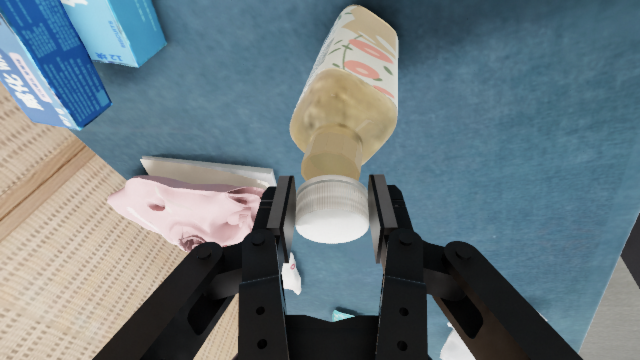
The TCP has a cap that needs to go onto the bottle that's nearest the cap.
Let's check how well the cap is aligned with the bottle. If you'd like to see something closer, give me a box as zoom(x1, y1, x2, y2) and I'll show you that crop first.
zoom(260, 110, 390, 240)
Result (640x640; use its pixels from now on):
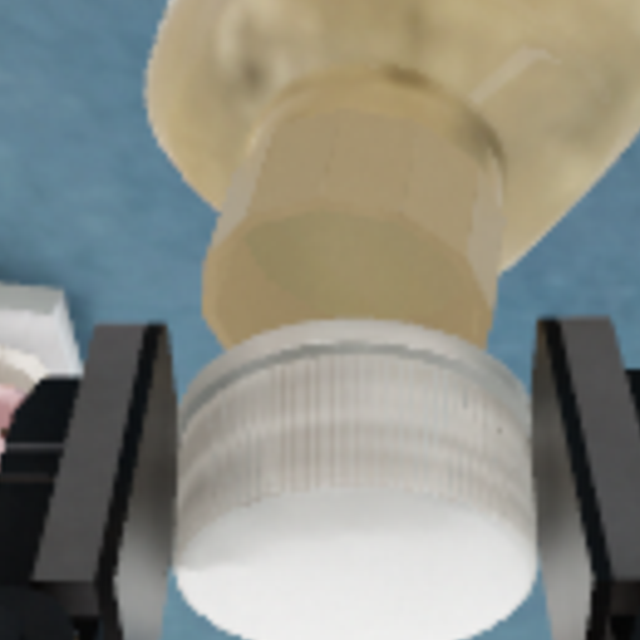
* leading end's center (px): (353, 427)
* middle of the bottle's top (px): (343, 313)
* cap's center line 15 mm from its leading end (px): (354, 550)
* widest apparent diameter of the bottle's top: 293 px
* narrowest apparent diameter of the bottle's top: 207 px
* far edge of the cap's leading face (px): (329, 517)
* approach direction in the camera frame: [0.18, -0.70, 0.69]
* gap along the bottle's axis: 10.1 mm
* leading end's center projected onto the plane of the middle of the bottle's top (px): (367, 359)
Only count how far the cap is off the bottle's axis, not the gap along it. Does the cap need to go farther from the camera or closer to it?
Closer to the camera, by 6.4 mm.
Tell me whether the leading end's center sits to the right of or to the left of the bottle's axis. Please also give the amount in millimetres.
right, 3.6 mm
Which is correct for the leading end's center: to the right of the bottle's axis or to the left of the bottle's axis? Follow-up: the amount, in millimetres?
right, 3.6 mm
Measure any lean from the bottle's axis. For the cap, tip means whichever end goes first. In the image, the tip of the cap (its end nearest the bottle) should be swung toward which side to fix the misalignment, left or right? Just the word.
right
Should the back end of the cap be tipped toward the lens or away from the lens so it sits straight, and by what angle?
Toward the lens, 6°
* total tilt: 12°
